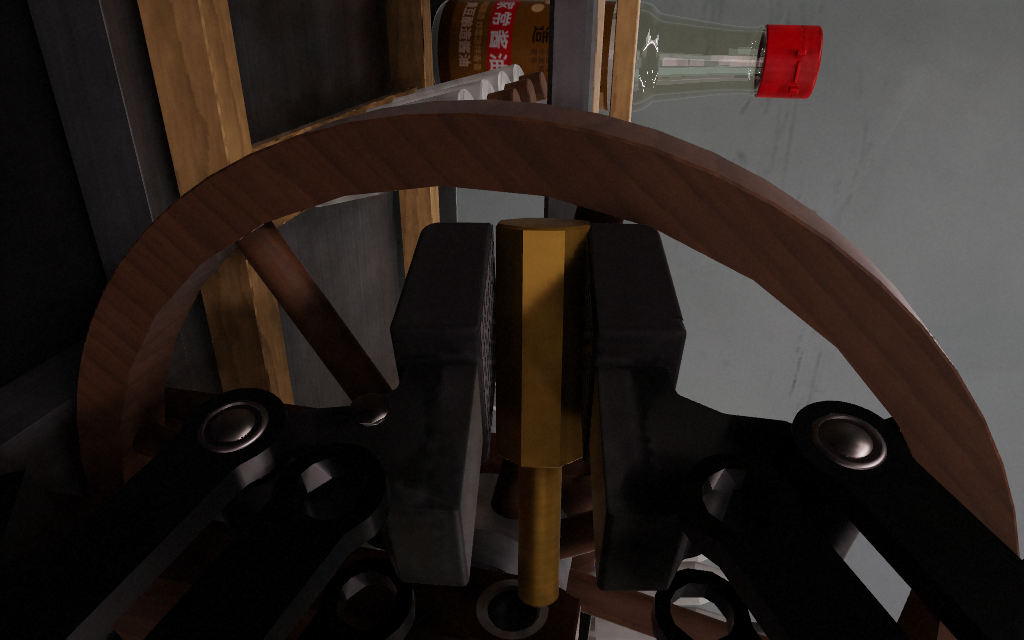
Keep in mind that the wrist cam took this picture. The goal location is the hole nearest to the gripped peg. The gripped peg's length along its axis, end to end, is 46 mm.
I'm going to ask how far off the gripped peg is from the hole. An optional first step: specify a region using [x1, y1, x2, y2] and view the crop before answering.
[360, 290, 710, 640]
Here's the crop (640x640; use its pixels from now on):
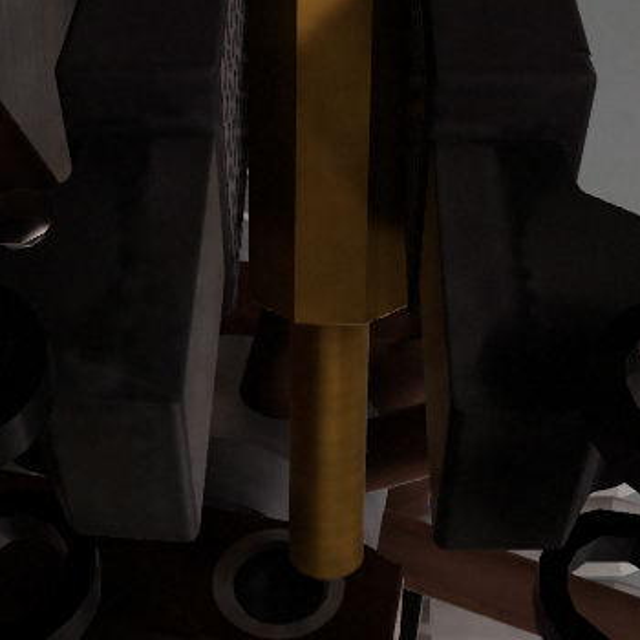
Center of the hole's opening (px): (278, 582)
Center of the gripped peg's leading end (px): (325, 565)
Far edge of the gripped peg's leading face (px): (324, 542)
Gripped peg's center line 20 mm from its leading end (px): (330, 290)
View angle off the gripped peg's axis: 53°
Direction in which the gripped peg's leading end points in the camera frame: [0.00, 0.97, 0.25]
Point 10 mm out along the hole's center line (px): (275, 472)
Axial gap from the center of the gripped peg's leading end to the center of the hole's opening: 1.9 mm
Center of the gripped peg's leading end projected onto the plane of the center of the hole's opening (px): (325, 585)
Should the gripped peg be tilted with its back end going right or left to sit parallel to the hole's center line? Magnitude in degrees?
1° left
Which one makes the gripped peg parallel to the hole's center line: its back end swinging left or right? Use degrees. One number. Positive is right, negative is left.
-1
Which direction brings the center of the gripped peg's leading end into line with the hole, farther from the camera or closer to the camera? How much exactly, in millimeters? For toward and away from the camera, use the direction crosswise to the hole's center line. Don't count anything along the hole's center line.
0.3 mm farther
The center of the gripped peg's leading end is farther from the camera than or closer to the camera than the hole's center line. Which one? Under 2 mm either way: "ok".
ok
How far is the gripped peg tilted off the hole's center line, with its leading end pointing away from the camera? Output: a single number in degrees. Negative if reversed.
-12
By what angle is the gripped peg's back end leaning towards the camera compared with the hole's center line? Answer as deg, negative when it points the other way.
-12
